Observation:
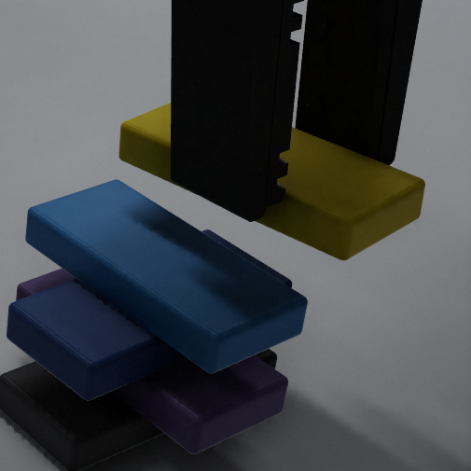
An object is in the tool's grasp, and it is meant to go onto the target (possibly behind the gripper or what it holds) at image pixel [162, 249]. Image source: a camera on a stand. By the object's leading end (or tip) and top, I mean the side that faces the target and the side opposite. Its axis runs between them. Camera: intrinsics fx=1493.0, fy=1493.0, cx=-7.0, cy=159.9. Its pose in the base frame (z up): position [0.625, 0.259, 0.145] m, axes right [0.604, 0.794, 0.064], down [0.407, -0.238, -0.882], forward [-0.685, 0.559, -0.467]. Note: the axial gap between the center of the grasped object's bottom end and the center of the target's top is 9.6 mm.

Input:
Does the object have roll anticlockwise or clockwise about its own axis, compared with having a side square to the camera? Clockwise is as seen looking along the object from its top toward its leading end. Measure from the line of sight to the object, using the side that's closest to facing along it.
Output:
Clockwise
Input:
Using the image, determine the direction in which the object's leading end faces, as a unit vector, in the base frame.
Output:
[0.05, 0.02, -1.00]
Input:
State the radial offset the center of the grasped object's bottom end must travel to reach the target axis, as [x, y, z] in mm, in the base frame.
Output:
[-6.0, -13.9, 0.0]
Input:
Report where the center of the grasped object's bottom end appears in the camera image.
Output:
(263, 189)
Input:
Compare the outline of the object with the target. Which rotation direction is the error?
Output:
Counterclockwise
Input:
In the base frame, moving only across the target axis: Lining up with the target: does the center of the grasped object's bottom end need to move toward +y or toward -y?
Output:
-y
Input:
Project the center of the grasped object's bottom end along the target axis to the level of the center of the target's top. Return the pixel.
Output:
(254, 243)
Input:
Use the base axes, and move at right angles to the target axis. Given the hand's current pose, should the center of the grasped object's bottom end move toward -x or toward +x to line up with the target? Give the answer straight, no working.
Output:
-x
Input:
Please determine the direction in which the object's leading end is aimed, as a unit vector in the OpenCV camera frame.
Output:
[-0.02, 0.89, 0.45]
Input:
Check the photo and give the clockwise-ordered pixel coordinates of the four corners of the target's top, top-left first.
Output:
(23, 205), (117, 175), (313, 297), (216, 339)
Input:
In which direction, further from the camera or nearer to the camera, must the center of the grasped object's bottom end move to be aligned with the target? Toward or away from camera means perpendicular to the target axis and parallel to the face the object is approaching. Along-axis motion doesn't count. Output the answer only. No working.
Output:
Nearer
